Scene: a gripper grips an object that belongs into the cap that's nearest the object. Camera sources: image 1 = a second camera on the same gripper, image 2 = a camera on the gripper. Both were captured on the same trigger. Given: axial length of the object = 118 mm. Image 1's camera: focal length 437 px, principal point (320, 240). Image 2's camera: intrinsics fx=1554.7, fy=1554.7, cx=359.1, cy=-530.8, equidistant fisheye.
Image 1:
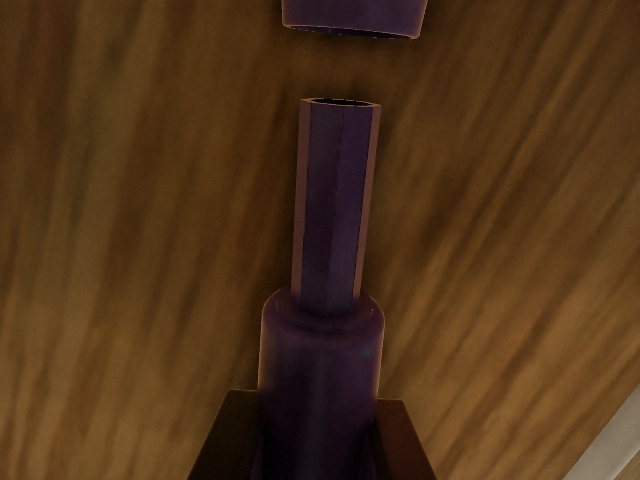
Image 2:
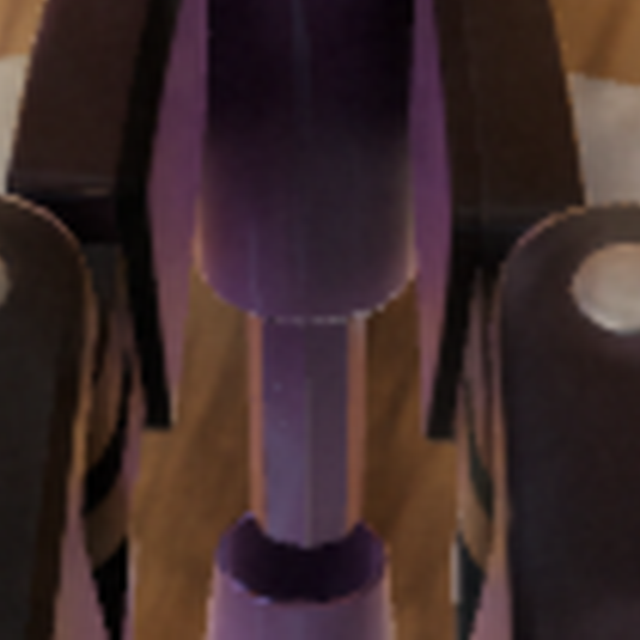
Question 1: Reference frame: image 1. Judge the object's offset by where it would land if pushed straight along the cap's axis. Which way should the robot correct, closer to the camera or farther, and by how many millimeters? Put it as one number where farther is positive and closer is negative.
+2.0 mm
